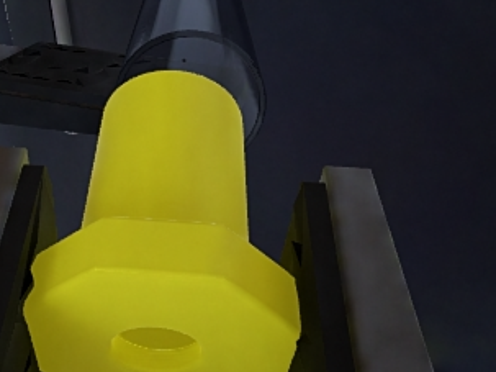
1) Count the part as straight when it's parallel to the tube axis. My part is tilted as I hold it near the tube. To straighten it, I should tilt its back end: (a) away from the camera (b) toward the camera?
b

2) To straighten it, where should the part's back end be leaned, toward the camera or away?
It should be leaned toward the camera.

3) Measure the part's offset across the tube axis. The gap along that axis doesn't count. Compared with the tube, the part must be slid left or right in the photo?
Right

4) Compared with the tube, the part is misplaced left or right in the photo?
Left
